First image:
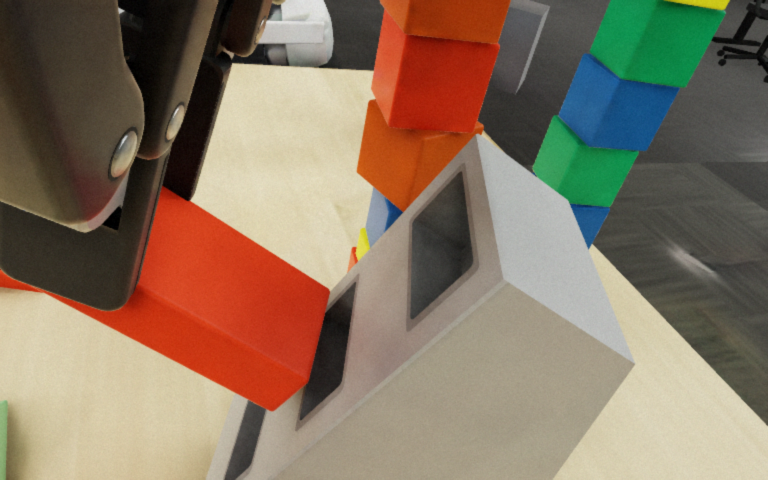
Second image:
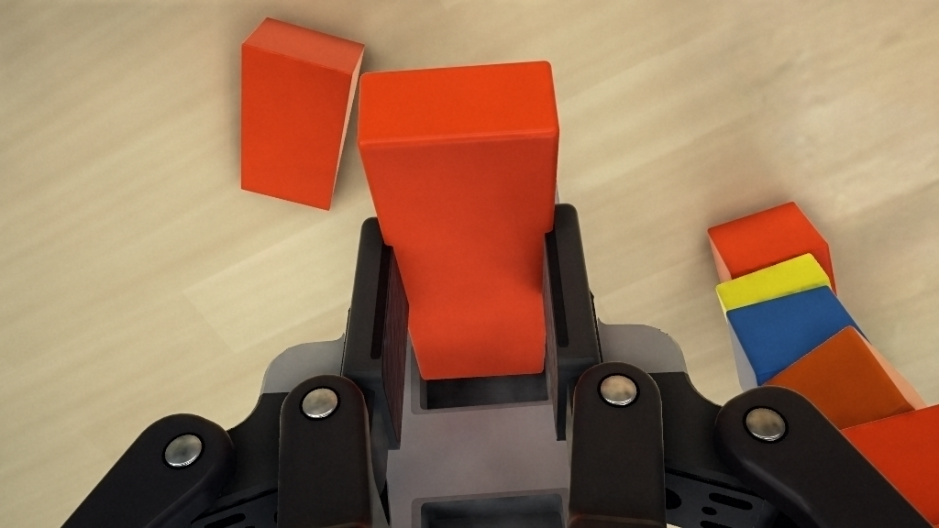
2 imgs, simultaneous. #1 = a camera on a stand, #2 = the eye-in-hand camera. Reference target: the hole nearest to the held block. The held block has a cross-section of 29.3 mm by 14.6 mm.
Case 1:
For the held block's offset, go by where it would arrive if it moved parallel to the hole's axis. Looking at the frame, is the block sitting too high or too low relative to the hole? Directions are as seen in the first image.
Too low
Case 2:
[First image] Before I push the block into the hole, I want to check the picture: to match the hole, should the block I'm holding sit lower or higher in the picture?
higher
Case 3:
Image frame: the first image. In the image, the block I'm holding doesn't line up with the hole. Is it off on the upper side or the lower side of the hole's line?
lower
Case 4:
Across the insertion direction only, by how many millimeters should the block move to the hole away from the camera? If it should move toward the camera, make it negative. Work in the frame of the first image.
-3.0 mm
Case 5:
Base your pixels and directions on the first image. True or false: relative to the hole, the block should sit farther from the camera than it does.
False
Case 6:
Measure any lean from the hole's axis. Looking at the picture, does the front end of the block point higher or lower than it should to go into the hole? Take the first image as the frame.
lower
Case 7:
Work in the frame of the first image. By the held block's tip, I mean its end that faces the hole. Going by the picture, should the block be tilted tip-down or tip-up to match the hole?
tip-up
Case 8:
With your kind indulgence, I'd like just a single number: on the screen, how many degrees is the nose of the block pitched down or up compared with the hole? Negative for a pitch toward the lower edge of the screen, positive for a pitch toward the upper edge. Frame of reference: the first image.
-3°
